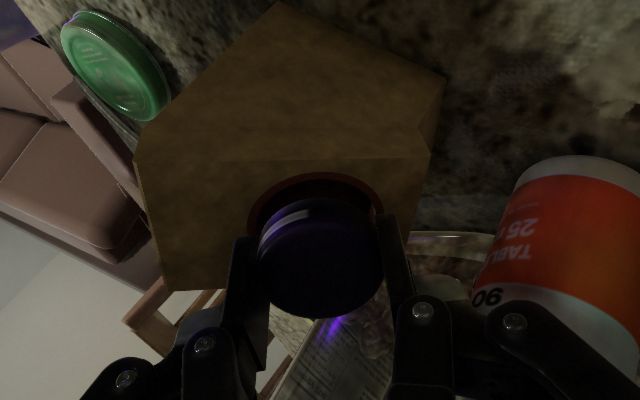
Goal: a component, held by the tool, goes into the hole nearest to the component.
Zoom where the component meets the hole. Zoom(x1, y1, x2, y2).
zoom(190, 120, 440, 370)
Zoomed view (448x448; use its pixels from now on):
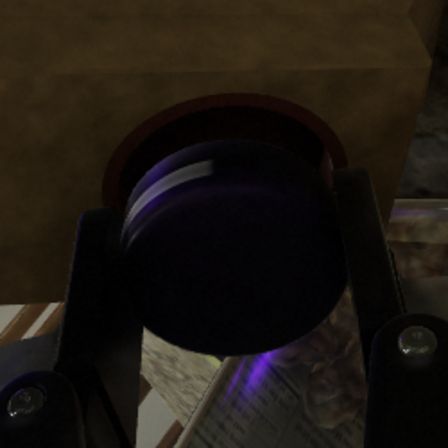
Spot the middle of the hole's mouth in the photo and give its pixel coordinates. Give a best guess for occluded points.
(226,190)
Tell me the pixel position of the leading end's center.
(231,226)
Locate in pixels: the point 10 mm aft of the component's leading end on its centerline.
(233,263)
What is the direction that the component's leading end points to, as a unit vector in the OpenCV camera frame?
[-0.03, -0.56, 0.83]
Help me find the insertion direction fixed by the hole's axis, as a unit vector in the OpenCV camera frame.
[-0.12, -0.66, 0.74]
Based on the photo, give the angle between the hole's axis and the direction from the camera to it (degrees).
45
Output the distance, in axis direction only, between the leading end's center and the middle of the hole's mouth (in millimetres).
9.4
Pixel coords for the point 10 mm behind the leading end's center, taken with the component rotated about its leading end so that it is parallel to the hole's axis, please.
(238,268)
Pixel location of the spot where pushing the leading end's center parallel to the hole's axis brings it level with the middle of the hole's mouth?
(226,191)
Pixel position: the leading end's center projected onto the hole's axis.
(232,225)
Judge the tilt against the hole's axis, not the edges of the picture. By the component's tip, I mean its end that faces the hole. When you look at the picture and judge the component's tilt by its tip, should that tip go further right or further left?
The tip should go further left.
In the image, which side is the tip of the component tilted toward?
Right
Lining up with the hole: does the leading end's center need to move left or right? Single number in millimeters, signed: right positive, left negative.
+0.1
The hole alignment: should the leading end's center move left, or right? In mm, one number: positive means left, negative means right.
-0.1
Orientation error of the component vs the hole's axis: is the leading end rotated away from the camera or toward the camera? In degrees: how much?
8° away
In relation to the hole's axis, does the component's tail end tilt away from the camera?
no
